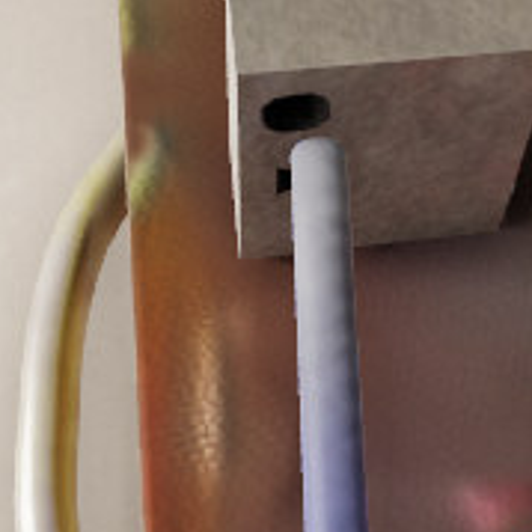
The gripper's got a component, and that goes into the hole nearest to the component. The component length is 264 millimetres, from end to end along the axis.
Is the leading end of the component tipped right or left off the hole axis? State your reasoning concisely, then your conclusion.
Leading end at (318, 146)
30 mm back along its center line: (330, 392)
If it were straight, that would be at (350, 379)
The difference has a component of 21.6 px left
At about 9.04 px/mm, that's 21.6 / 9.04 = 2.4 mm
Its back end leans asin(2.4 / 30) = 5° that way, so its leading end points right
=> right
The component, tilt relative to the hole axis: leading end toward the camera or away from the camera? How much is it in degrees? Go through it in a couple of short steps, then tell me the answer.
Leading end at (318, 146)
30 mm back along its center line: (330, 392)
If it were straight, that would be at (350, 379)
The difference has a component of 11.6 px away from the camera
At about 3.21 px/mm, that's 11.6 / 3.21 = 3.6 mm
Its back end leans asin(3.6 / 30) = 7° that way, so its leading end points toward the camera
=> 7 deg toward
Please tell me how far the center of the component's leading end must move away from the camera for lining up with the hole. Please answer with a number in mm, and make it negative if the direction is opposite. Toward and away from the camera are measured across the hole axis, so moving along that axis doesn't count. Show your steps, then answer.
Leading end at (318, 146), hole at (295, 113)
Gap along the axis ≈ 6.3 mm
Pushed straight in, it lands at (312, 103)
Its miss has a component of 7.0 px toward the camera
Scale that way ≈ 4.17 px/mm
Offset = 7.0 / 4.17 = 1.7 mm
=> 1.7
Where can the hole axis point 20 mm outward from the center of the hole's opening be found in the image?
(313, 255)
